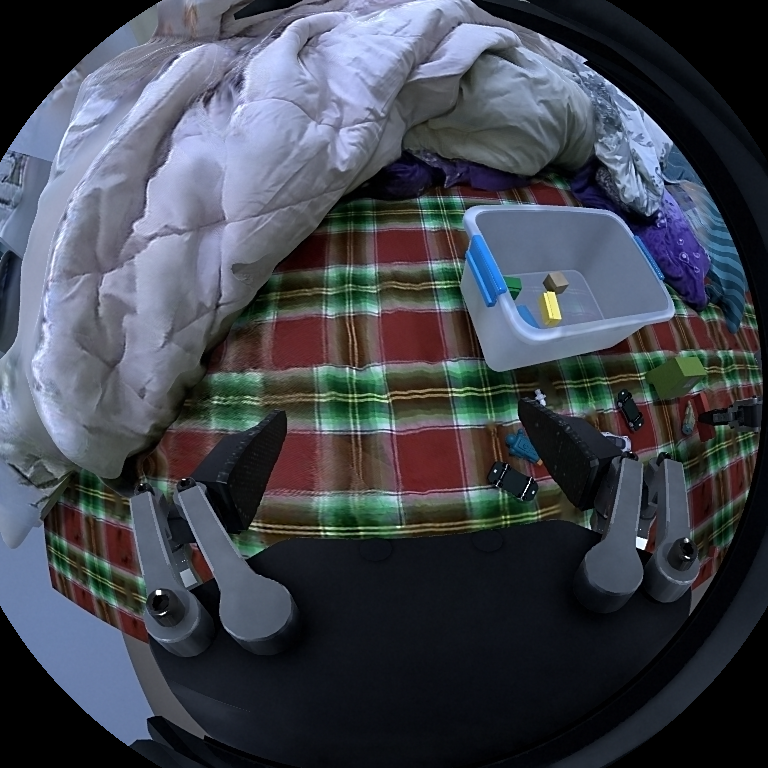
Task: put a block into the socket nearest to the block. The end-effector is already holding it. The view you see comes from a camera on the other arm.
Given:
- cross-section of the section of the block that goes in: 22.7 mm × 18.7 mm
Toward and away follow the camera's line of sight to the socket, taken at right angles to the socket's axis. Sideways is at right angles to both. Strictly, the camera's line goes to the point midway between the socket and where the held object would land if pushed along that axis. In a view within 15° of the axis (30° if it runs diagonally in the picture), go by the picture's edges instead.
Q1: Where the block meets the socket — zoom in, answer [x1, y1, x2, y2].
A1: [620, 340, 730, 450]
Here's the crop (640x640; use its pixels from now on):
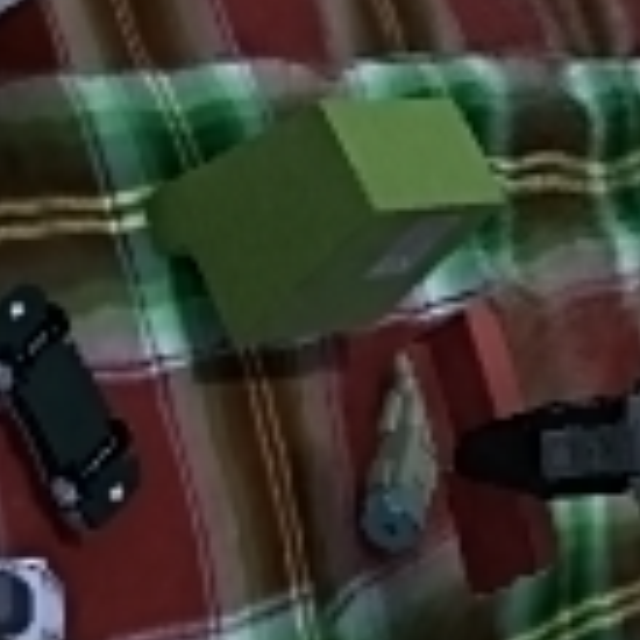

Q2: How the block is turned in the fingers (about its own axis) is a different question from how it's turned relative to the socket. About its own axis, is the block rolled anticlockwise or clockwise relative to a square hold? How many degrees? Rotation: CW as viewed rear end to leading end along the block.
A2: Can't tell exactly from this view: probably between 28° clockwise and 6° anticlockwise. A closer look or another angle would help.

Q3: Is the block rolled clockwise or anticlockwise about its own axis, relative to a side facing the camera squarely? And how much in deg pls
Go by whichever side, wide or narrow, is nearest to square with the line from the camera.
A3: Unclear from this view: somewhere between 1° anticlockwise and 35° anticlockwise. I'd look again from closer, or from another side.

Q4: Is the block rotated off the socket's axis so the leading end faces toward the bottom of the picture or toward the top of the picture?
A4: Up

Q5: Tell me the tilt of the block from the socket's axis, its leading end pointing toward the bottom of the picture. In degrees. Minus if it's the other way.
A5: -8

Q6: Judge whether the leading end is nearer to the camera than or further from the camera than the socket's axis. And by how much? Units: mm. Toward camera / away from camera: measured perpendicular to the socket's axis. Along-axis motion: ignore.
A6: Hard to tell from this view: somewhere between 12.0 mm nearer and 11.0 mm further. I'd look again from closer, or from another side.

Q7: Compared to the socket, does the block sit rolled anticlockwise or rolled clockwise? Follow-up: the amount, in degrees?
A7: Hard to tell from this view: probably between 28° clockwise and 6° anticlockwise. A closer look or another angle would help.

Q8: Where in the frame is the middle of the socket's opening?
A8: [413, 246]

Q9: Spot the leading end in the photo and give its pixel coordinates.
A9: [450, 322]

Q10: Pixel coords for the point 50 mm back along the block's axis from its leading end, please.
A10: [504, 515]

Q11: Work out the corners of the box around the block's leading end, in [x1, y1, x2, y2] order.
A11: [404, 303, 488, 342]

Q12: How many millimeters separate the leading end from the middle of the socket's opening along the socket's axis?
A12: 23.2 mm

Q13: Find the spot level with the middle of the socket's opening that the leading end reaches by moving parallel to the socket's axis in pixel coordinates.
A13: [412, 243]
